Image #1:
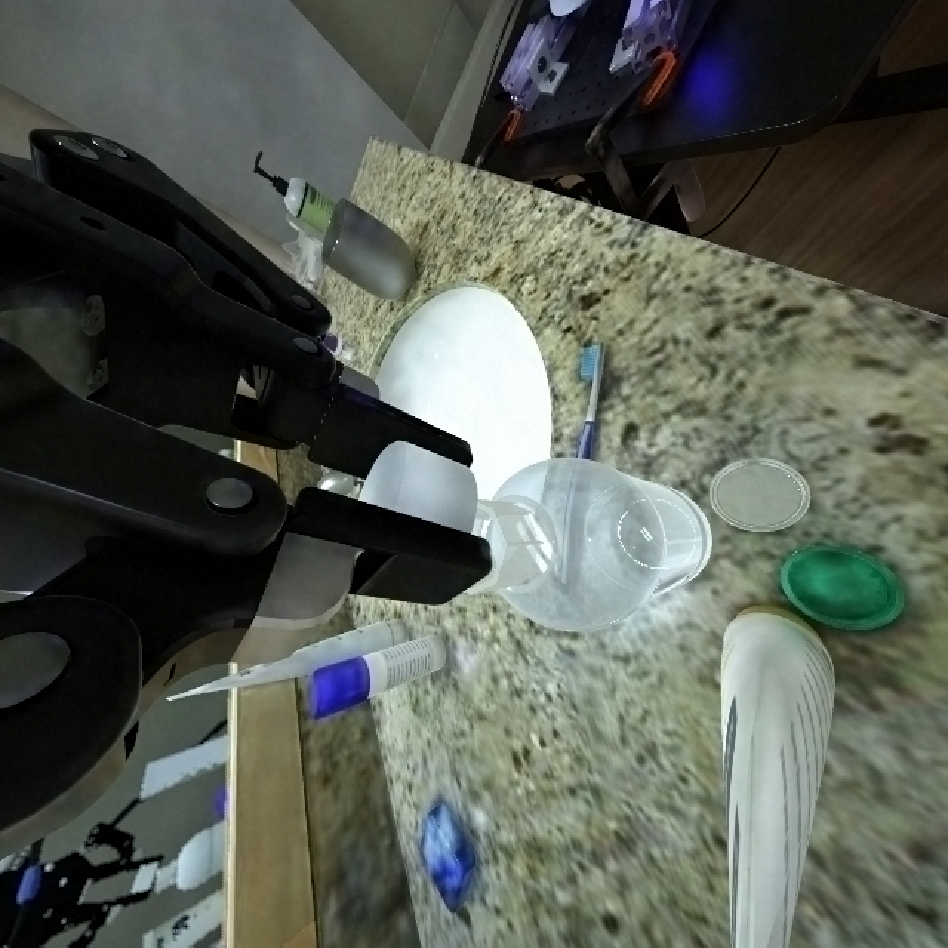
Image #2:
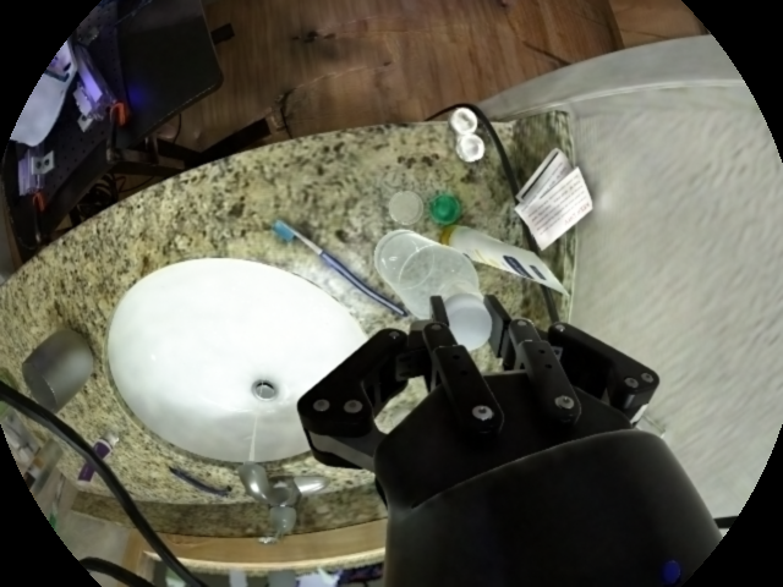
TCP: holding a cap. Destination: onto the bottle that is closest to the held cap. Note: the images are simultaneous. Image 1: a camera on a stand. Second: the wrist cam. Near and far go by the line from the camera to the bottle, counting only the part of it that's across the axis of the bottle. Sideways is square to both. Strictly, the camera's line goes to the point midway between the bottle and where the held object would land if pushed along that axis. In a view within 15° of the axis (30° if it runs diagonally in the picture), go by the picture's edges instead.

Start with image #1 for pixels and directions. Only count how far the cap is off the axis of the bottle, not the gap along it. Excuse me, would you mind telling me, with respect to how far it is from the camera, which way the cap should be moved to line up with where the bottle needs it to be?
Nearer the camera
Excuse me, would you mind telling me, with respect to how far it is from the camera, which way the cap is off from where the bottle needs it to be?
Too far from the camera
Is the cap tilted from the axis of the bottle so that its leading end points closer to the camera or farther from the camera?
closer
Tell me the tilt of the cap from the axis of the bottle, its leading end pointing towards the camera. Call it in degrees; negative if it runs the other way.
10
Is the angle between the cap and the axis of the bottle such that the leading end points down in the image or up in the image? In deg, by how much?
down, 13 degrees
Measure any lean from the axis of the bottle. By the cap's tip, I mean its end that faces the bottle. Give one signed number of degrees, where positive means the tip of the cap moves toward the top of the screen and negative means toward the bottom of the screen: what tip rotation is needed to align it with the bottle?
13
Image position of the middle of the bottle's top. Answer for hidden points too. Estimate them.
(469, 545)
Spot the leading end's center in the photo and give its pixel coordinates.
(444, 517)
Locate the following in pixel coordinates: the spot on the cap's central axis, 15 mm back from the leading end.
(389, 500)
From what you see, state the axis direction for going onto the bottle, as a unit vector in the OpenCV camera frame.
[0.71, 0.13, 0.69]
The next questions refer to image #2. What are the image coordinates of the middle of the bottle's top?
(471, 309)
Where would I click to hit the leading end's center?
(462, 315)
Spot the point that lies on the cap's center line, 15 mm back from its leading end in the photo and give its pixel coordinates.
(467, 327)
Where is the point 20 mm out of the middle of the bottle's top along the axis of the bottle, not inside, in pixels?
(488, 322)
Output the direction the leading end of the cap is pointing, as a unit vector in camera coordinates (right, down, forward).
[0.04, -0.37, 0.93]
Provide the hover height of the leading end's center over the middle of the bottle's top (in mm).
4 mm
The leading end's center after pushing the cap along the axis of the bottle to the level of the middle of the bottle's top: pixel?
(458, 312)
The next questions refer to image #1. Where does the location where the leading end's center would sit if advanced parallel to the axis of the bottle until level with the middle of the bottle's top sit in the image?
(456, 518)
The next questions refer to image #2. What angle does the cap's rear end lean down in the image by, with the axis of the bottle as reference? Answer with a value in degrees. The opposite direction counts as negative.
12
